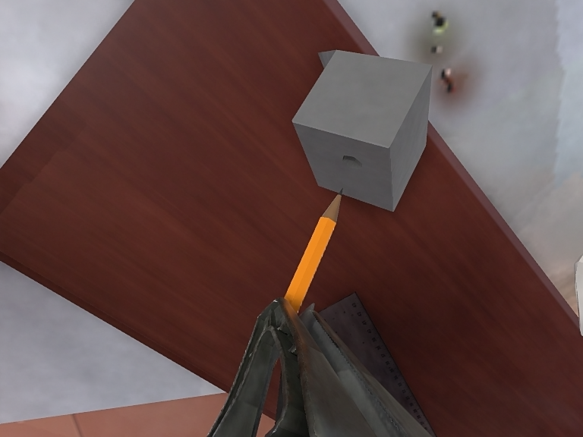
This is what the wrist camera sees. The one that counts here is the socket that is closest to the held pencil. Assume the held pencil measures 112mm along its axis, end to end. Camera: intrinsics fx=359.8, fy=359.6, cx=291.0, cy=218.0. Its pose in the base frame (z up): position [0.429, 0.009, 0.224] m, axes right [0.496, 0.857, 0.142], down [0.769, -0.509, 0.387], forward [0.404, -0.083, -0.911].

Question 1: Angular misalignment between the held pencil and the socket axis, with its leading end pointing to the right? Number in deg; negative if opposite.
-4
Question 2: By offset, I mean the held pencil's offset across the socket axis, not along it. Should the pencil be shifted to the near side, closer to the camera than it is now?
Yes
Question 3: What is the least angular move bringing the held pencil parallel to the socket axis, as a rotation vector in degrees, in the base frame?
[5, 1, -2]
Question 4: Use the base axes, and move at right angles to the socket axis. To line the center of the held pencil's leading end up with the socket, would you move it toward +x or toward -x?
-x
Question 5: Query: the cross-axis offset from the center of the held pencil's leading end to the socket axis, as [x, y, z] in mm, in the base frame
[-2.5, -0.3, 0.9]
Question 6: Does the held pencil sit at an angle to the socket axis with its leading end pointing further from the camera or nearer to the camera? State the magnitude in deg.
4° further
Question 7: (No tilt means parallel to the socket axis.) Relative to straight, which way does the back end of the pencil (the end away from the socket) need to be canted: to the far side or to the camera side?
Far side
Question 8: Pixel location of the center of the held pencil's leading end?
(342, 188)
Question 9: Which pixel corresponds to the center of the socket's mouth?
(352, 162)
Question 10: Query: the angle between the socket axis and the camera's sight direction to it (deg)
62
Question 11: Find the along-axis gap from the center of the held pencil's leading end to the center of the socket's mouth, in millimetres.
11.9
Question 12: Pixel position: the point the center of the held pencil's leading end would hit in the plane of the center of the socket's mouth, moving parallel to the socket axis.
(354, 166)
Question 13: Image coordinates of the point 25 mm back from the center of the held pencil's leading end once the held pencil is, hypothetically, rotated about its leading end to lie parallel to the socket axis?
(315, 237)
